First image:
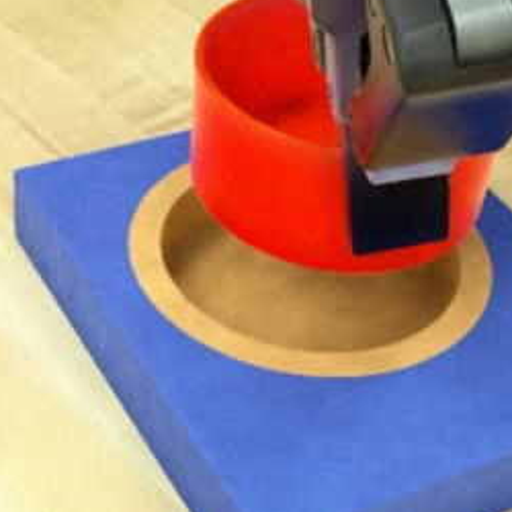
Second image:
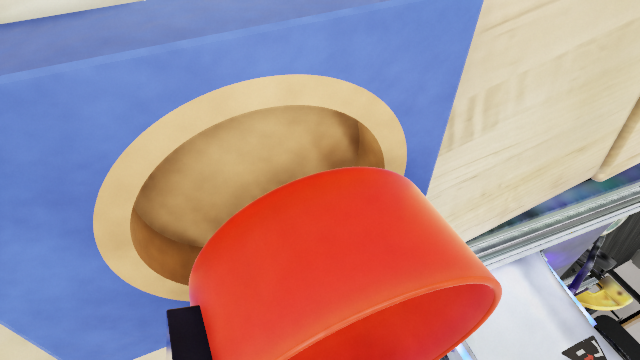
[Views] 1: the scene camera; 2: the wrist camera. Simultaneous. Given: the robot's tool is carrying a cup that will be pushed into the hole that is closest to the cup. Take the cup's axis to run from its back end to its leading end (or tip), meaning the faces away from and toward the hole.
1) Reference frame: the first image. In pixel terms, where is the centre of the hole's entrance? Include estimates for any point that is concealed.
(311, 248)
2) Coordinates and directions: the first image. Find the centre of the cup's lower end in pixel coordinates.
(334, 185)
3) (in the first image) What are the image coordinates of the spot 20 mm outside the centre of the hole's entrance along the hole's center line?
(321, 181)
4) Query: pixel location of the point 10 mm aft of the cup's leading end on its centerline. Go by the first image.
(340, 151)
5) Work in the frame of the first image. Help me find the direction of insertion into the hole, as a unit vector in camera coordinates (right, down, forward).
[-0.09, 0.77, 0.63]
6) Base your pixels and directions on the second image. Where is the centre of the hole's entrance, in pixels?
(271, 213)
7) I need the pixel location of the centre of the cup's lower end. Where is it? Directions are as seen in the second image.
(312, 252)
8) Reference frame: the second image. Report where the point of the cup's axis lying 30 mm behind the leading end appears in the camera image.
(357, 350)
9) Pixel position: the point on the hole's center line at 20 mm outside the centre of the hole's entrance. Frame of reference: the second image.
(295, 271)
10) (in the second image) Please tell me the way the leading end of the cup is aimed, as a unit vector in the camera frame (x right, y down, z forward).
[-0.38, -0.68, 0.63]
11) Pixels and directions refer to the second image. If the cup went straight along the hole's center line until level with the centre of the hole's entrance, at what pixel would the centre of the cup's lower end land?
(300, 225)
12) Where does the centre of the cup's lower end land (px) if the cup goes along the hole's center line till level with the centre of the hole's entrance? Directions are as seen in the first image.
(329, 218)
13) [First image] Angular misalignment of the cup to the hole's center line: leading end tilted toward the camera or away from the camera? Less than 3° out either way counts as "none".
none
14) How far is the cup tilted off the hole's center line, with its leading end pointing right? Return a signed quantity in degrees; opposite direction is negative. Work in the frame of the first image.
-0.5
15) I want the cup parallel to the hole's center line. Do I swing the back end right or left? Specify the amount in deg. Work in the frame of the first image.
Left, 0.5°
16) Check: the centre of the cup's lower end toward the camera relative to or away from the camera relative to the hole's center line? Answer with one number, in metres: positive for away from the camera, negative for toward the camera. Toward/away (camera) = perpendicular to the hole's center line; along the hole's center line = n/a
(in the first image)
0.0126
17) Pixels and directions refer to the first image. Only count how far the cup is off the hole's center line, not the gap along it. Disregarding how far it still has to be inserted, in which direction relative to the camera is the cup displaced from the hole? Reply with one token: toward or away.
away
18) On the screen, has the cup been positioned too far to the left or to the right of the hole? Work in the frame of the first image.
It has been positioned too far to the right.
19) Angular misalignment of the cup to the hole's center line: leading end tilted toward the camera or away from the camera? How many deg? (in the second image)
Toward, 0.5°
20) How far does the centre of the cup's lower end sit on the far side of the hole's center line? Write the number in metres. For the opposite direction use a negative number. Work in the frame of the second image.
0.0113
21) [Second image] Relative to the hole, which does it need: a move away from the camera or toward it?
toward
